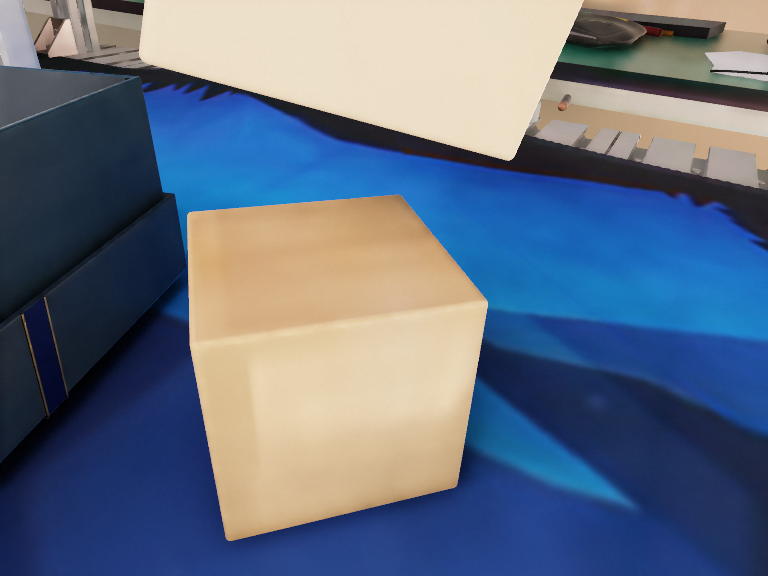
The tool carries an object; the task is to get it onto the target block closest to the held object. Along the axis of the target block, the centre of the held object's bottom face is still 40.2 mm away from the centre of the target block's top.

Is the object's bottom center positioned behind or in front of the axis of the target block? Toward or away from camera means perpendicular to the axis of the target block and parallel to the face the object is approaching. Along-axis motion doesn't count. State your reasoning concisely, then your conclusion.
Bottom at (315, 75), target block at (320, 250)
Gap along the axis ≈ 40.2 mm
Pushed straight on, it lands at (320, 258)
Its miss has a component of 7.5 px toward the viewer
Scale that way ≈ 2.08 px/mm
Offset = 7.5 / 2.08 = 3.6 mm
Final answer: In front

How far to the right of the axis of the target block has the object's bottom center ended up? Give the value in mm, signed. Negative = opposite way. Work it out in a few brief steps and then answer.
Bottom at (315, 75), target block at (320, 250)
Gap along the axis ≈ 40.2 mm
Pushed straight on, it lands at (320, 258)
Its miss has a component of 0.8 px to the left
Scale that way ≈ 4.31 px/mm
Offset = 0.8 / 4.31 = 0.2 mm
Final answer: -0.2

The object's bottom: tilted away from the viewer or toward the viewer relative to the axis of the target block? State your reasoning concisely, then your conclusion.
If it were straight, the object would be seen about 78° from end-on
It's seen about 81° from end-on
Its back end leans 81 - 78 = 3° away from the viewer, so its bottom points toward the viewer
Final answer: Toward

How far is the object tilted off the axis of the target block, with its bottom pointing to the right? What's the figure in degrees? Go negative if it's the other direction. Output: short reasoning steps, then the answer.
Bottom at (315, 75)
10 mm back along its center line: (329, 20)
If it were straight, that would be at (314, 18)
The difference has a component of 15.6 px to the right
At about 5.49 px/mm, that's 15.6 / 5.49 = 2.8 mm
Its back end leans asin(2.8 / 10) = 16° that way, so its bottom points to the left
Final answer: -16

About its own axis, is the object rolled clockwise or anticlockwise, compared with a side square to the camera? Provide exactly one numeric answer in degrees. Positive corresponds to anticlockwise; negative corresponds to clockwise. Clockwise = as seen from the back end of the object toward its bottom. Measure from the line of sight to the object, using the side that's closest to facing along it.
+13

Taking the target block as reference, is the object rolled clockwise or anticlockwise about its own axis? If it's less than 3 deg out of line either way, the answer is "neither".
neither

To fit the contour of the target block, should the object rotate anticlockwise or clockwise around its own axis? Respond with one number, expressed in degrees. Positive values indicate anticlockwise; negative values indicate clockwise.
+1
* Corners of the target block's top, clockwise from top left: (185, 210), (401, 192), (492, 301), (188, 345)
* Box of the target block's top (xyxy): [185, 192, 492, 345]
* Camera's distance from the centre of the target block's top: 13.2 cm
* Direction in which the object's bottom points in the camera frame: [-0.32, 0.84, 0.44]
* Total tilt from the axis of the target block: 17 deg
